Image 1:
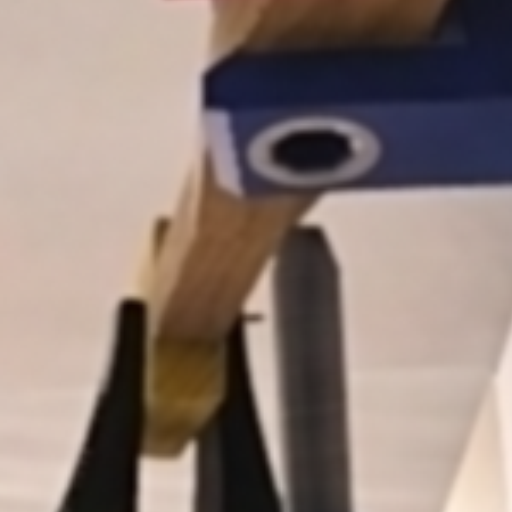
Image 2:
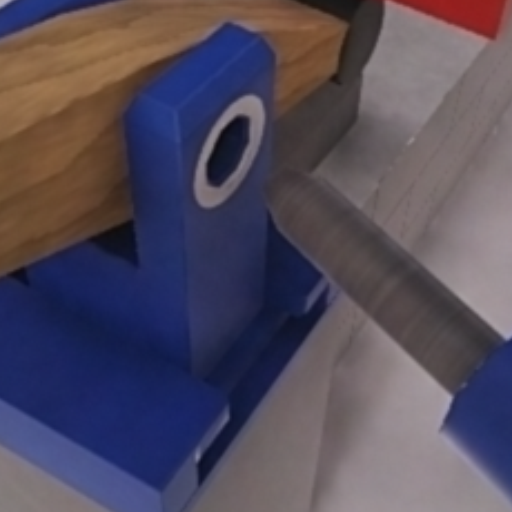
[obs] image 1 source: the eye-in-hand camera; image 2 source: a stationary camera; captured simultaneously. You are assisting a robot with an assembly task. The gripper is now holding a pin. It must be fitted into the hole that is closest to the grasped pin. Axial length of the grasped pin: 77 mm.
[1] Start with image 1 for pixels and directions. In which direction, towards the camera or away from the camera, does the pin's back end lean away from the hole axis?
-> away

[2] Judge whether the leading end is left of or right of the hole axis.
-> left

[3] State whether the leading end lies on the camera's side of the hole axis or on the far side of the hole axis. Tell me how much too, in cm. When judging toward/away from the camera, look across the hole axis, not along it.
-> far side, 0.25 cm
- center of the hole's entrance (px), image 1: x=313, y=152
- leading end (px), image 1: x=302, y=226
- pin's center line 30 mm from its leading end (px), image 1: x=317, y=491
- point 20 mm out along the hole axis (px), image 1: x=324, y=315
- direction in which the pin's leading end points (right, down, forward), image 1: [-0.05, -1.00, 0.00]
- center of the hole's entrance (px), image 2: x=230, y=151
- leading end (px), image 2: x=276, y=180
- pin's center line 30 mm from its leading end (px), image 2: x=460, y=350
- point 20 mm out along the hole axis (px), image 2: x=373, y=220
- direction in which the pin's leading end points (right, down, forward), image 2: [-0.68, -0.59, 0.44]
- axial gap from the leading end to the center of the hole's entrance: 0.80 cm
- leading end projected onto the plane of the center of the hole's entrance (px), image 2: x=218, y=153
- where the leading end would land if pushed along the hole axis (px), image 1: x=299, y=164

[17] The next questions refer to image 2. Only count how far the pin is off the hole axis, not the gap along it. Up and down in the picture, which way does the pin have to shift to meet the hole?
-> Up

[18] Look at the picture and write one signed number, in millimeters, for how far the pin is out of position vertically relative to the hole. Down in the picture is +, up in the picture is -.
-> +0.8 mm
